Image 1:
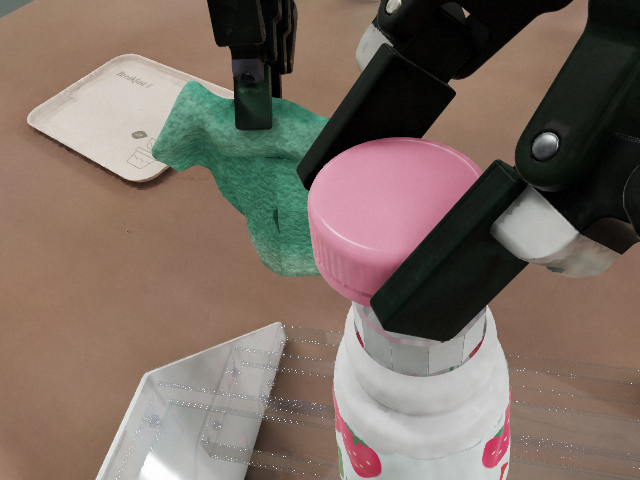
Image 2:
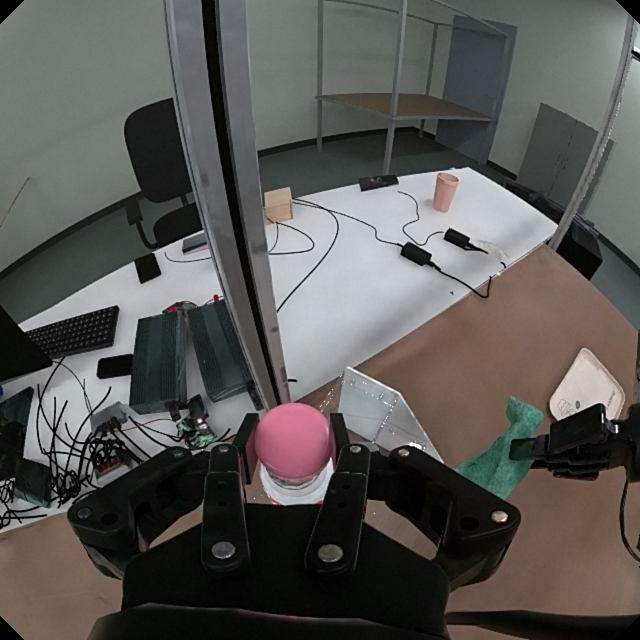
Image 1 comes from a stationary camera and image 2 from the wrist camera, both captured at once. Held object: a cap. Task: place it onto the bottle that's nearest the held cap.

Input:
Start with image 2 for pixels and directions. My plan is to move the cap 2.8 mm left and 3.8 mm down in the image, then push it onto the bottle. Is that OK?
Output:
No. Tilt the cap's top 2 degrees up in the image, pivoting on its bottom. Then make that move, and slide it straight on.
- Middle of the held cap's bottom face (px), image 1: (398, 241)
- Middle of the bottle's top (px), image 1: (418, 287)
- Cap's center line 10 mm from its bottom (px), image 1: (398, 210)
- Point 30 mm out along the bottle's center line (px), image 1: (418, 204)
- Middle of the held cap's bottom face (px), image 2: (295, 445)
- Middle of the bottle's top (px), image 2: (292, 458)
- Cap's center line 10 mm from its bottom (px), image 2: (294, 441)
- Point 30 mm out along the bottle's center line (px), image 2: (287, 446)
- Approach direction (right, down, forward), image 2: [-0.01, 0.62, 0.78]
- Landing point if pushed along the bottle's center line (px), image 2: (297, 452)
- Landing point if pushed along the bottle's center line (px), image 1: (400, 284)
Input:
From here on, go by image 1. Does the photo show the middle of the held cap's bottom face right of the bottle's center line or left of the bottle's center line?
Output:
Left
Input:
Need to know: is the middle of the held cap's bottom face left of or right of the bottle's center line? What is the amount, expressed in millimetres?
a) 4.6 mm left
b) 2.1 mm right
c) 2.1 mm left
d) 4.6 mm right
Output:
a
